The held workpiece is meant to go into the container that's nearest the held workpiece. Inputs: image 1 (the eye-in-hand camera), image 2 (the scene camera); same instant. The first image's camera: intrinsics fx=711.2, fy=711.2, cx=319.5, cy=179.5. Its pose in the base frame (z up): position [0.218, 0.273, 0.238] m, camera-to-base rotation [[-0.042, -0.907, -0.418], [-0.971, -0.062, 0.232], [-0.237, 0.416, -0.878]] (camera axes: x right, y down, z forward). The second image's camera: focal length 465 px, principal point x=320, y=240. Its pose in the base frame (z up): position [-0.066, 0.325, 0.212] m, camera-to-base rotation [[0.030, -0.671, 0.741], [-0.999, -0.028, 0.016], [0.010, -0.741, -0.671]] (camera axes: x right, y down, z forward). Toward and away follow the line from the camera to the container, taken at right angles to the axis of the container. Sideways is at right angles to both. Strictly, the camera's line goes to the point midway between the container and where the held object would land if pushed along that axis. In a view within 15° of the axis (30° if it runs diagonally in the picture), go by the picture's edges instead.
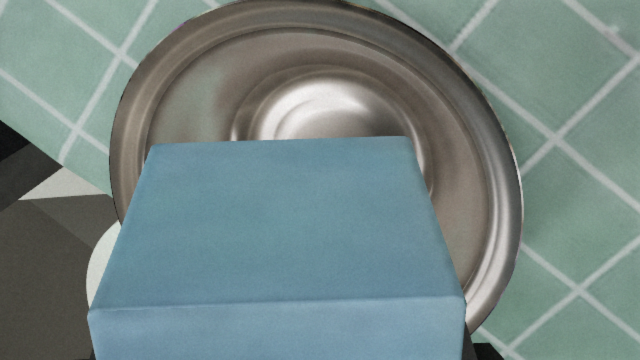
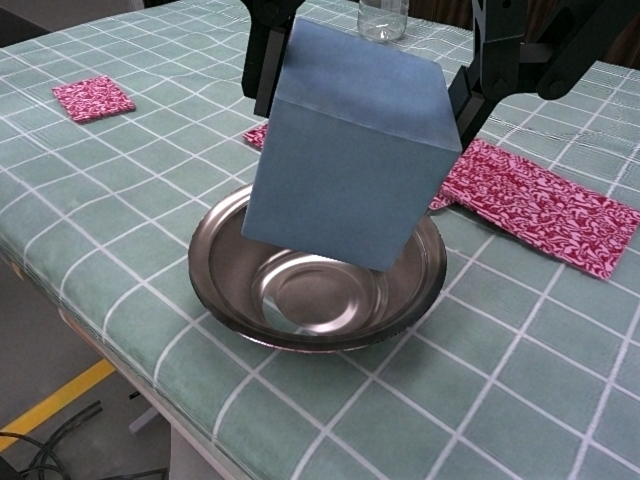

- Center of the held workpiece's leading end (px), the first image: x=285, y=251
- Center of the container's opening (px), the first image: x=303, y=211
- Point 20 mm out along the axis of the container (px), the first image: x=285, y=242
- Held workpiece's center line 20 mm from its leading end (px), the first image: x=285, y=294
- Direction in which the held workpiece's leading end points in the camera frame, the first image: [-0.04, -0.47, 0.88]
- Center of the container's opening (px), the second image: x=317, y=243
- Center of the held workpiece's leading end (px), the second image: x=321, y=203
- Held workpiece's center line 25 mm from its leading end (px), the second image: x=336, y=163
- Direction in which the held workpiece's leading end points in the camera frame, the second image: [-0.28, 0.66, 0.69]
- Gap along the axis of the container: 26.1 mm
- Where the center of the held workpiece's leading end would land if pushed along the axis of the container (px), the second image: x=320, y=242
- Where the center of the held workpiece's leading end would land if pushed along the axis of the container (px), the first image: x=308, y=209
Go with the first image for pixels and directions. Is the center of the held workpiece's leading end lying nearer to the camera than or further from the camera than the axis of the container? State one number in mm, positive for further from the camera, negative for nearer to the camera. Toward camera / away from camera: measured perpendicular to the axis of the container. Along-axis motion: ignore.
-1.5
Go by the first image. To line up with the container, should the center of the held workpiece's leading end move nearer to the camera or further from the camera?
Further
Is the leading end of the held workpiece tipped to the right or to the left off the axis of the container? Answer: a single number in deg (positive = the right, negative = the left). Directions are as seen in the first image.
-15
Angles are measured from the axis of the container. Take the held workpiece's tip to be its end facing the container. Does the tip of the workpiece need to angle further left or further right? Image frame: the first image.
Further right
